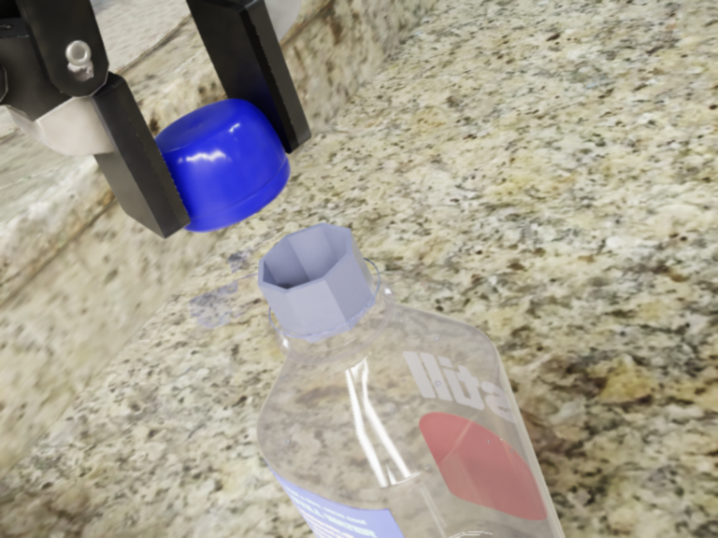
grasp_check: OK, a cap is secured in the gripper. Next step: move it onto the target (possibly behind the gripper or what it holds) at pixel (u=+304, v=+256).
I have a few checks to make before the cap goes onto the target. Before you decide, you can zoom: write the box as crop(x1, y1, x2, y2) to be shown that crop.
crop(100, 50, 400, 350)
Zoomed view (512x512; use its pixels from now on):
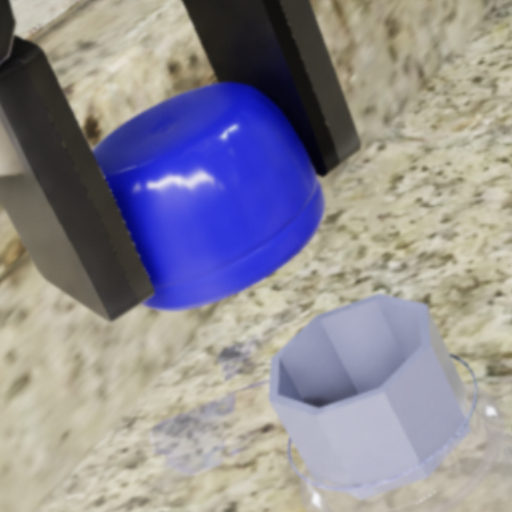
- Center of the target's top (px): [348, 351]
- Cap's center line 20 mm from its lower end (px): [165, 130]
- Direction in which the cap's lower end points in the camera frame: [0.37, 0.78, 0.51]
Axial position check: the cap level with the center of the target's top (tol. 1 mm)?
No
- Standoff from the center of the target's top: 16.6 mm
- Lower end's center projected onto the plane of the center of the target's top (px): [278, 337]
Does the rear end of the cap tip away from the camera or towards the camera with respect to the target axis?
Away
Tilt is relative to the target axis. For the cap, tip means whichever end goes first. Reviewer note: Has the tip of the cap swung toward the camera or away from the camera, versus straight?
The tip has swung 4° toward the camera.
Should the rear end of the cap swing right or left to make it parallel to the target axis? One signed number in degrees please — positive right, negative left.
0
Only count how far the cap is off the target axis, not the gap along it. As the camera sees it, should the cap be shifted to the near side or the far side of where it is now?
the near side
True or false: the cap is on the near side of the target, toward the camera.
False
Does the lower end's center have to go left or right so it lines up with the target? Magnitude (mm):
Right, 8.2 mm
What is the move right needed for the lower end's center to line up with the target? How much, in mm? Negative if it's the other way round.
8.2
